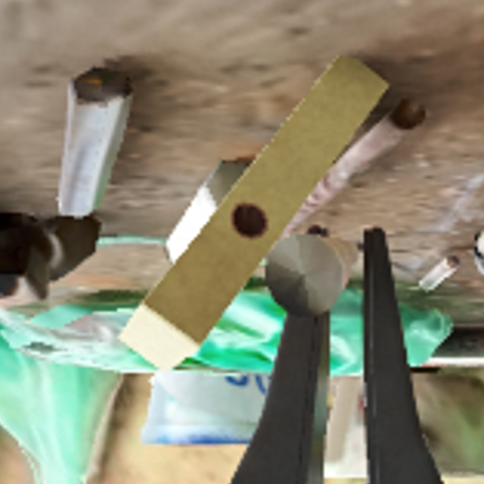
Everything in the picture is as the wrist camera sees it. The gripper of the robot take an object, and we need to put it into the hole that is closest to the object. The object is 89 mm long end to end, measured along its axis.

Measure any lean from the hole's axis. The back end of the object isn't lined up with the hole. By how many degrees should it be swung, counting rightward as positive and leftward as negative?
+22.1°

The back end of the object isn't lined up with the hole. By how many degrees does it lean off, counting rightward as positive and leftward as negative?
-22.1°

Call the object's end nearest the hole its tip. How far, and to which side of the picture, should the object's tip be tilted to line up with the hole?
22.1° to the left

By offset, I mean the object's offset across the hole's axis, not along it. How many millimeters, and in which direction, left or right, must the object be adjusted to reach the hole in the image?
15.4 mm, left

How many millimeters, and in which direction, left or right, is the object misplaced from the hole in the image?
15.4 mm, right

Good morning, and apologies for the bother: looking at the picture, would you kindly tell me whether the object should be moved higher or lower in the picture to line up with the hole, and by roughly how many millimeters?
Higher, by 8.2 mm

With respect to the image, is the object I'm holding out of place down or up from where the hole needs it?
down

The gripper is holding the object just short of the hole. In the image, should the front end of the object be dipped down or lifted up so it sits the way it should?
down
